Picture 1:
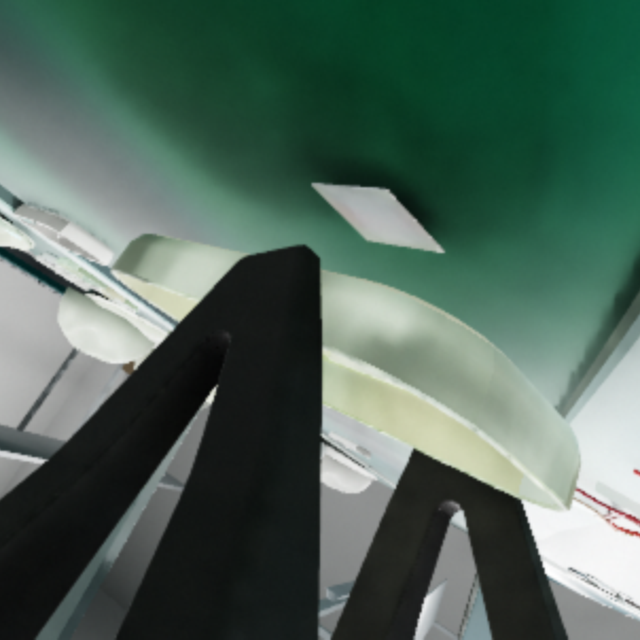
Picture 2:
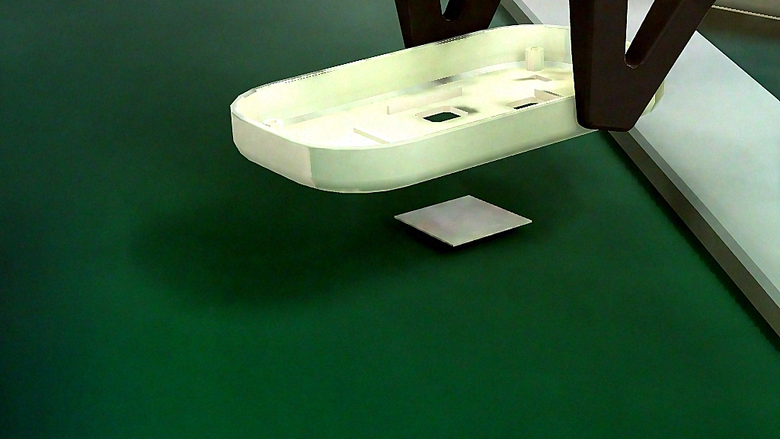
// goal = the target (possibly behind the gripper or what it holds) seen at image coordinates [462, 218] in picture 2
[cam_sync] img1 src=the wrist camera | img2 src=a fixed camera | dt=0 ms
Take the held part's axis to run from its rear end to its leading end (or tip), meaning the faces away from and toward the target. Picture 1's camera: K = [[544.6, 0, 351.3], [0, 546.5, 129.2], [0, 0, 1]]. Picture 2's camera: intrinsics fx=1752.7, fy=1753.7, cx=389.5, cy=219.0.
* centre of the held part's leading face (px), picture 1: [320, 318]
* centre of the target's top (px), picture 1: [376, 218]
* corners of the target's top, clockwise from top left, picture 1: [310, 184], [387, 188], [443, 253], [367, 241]
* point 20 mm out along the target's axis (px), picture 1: [333, 302]
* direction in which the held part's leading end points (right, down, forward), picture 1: [0.45, -0.75, 0.48]
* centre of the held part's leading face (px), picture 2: [453, 127]
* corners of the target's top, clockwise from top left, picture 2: [393, 216], [469, 193], [531, 220], [453, 245]
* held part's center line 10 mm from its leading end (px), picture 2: [451, 84]
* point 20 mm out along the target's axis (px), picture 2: [459, 136]
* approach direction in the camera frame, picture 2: [0.04, 0.93, 0.38]
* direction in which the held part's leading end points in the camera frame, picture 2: [0.05, 0.93, 0.36]
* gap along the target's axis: 23.3 mm
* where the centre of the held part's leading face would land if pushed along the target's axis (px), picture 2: [455, 222]
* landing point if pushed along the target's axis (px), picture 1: [369, 220]
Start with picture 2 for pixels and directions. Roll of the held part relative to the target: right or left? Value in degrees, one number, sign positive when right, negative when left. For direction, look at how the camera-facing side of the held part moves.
0
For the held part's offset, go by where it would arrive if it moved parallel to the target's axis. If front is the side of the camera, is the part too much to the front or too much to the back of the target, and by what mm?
Too much to the front, 2.6 mm.
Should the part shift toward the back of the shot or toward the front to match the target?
Toward the back
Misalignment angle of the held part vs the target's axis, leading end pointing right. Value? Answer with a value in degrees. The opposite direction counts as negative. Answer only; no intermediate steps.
1
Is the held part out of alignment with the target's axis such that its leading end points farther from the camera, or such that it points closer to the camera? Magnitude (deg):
closer, 1 degree
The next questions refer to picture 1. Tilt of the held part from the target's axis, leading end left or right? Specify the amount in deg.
right, 1 degree
